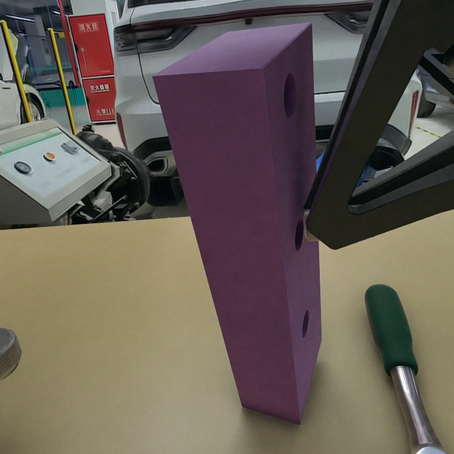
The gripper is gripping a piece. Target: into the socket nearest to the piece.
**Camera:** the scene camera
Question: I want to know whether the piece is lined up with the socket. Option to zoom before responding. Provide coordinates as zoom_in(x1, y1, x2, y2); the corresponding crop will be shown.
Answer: zoom_in(240, 160, 340, 260)
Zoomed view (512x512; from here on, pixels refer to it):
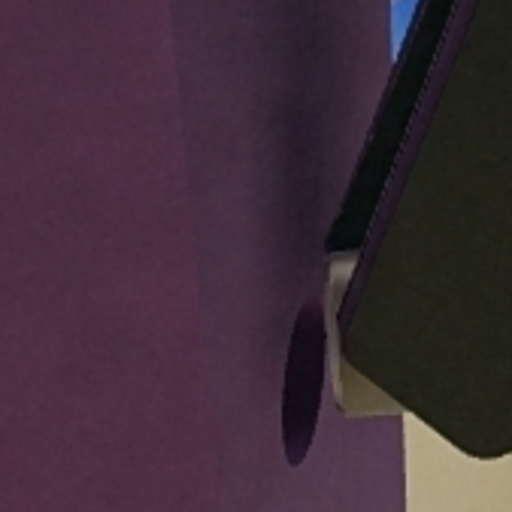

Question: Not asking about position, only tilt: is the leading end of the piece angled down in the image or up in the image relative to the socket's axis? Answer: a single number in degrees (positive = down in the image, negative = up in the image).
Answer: 10.5

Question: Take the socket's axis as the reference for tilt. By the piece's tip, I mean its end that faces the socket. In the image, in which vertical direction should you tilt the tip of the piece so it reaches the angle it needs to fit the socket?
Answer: Up

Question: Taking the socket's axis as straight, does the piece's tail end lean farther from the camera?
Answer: yes

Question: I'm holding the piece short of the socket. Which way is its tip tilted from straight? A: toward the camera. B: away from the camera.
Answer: A

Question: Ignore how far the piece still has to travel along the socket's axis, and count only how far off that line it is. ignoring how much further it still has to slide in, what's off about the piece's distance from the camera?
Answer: it's too close

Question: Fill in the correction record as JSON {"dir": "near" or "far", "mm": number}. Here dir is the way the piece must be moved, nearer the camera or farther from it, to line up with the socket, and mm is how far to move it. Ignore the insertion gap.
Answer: {"dir": "far", "mm": 6.8}

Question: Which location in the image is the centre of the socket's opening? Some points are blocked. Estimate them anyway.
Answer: (304, 380)

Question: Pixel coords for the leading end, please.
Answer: (331, 335)

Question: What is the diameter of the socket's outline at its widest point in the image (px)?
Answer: 176 px

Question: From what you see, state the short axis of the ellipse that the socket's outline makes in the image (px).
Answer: 40 px

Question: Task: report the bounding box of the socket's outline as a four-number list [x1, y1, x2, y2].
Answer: [281, 293, 325, 467]

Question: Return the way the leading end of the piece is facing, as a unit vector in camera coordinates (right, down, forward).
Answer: [-0.97, 0.08, 0.24]

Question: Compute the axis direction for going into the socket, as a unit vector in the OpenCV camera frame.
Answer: [-0.91, -0.10, 0.40]

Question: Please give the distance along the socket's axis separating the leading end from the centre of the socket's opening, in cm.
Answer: 0.31 cm

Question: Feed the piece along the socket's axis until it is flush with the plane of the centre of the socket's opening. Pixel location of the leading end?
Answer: (288, 330)

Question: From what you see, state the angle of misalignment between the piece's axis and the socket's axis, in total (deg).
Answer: 14.1°
